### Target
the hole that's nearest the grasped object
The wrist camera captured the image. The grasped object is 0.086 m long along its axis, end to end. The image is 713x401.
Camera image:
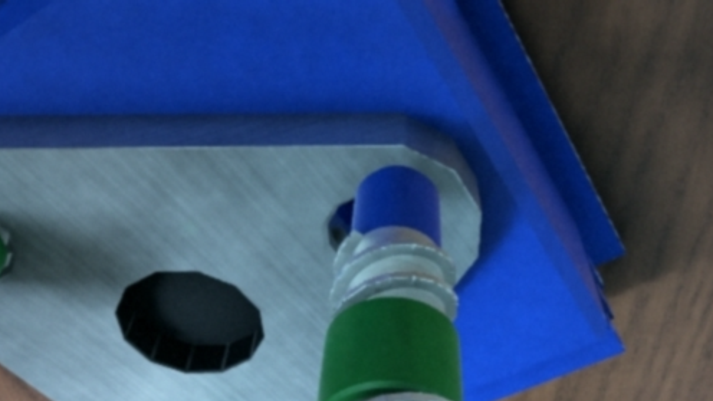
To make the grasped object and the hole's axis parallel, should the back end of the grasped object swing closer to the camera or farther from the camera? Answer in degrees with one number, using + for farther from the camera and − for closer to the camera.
-1
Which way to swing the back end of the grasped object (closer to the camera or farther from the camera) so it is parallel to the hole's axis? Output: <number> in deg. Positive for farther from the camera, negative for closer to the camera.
-1
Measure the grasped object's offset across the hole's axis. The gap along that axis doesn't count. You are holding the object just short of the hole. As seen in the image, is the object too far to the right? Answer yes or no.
Yes
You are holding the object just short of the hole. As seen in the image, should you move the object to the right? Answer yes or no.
No
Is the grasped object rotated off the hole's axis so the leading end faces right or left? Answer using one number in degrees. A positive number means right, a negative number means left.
1
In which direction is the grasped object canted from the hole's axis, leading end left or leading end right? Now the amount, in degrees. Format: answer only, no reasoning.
right, 1°
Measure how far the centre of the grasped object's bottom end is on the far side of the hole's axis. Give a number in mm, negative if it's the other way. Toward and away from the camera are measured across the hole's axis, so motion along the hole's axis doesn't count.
-20.4
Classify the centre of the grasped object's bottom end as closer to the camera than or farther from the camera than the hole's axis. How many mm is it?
closer, 20.4 mm
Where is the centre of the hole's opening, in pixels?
x=375, y=236
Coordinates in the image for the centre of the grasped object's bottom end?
x=397, y=193
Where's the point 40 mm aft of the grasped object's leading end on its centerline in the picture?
x=392, y=349
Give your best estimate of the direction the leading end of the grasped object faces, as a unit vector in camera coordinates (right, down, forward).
[-0.01, -0.65, 0.76]
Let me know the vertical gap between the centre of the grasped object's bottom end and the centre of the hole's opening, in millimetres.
12.8 mm
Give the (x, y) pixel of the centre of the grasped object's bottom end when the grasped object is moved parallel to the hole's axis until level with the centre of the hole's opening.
x=397, y=157
